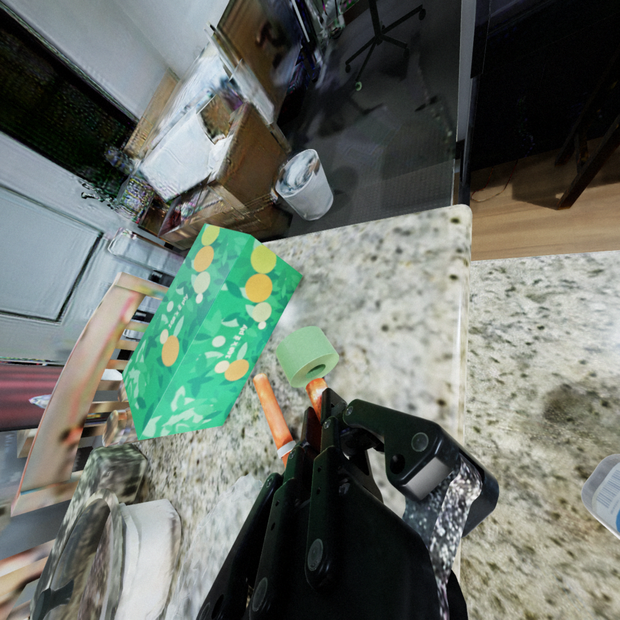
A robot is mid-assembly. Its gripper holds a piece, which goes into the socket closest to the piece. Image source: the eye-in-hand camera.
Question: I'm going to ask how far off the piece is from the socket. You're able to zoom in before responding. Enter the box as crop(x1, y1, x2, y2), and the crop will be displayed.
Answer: crop(260, 320, 360, 420)
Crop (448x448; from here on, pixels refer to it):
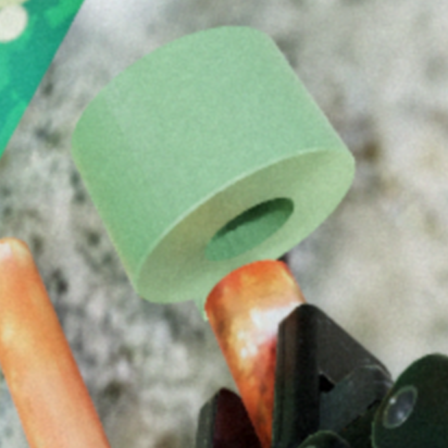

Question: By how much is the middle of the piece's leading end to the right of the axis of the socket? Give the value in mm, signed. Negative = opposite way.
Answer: -6.3

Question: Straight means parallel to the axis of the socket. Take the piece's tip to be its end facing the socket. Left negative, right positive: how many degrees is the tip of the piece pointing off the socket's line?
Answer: 3°

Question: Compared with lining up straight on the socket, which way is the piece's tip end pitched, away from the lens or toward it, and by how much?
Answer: Away from the lens, 14°

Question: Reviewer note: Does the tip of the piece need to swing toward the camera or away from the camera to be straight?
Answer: The tip needs to swing 14° toward the camera.

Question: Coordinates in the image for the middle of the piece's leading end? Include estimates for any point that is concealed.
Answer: [248, 292]

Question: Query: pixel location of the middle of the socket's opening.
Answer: [250, 229]

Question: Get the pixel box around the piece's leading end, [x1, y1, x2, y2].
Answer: [204, 259, 291, 323]

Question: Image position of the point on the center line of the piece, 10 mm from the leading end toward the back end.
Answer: [269, 336]

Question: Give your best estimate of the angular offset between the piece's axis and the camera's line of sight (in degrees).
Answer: 60

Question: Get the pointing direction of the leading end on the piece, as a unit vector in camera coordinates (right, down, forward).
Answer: [-0.37, -0.55, 0.75]

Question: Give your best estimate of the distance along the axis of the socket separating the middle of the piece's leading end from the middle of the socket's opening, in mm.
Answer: 9.5

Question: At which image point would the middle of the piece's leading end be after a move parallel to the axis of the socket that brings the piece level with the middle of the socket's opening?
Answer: [225, 251]
